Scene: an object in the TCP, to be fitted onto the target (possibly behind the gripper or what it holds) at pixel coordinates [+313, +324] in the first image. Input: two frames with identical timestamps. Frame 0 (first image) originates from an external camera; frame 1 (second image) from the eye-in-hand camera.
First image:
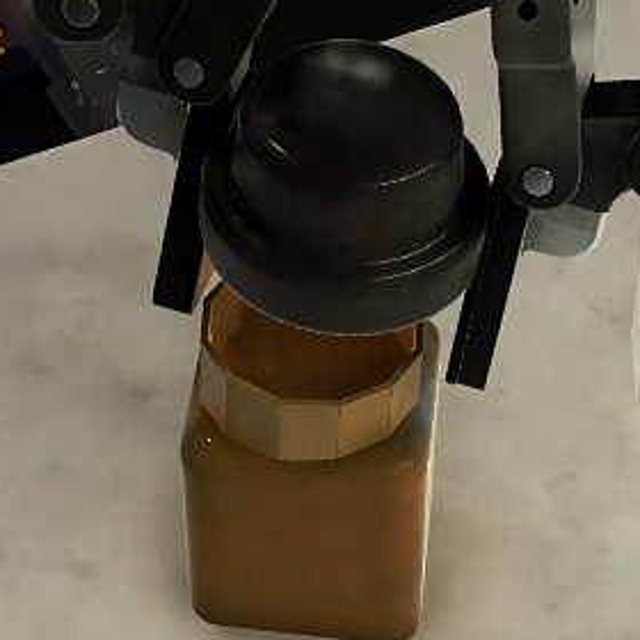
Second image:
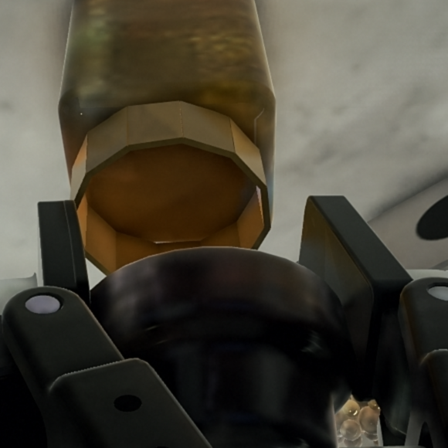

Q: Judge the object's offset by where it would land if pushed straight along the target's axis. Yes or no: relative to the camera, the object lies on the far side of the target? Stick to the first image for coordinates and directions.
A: No

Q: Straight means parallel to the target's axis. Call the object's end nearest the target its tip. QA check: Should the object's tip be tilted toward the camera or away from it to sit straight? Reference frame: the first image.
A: The tip should be tilted 7° toward the camera.

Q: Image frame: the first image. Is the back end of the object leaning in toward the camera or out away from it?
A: toward

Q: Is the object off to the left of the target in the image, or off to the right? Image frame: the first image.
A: It's off to the right.

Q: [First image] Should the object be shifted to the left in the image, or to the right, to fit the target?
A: It should be shifted to the left.

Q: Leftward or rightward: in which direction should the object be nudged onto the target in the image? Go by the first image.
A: Leftward
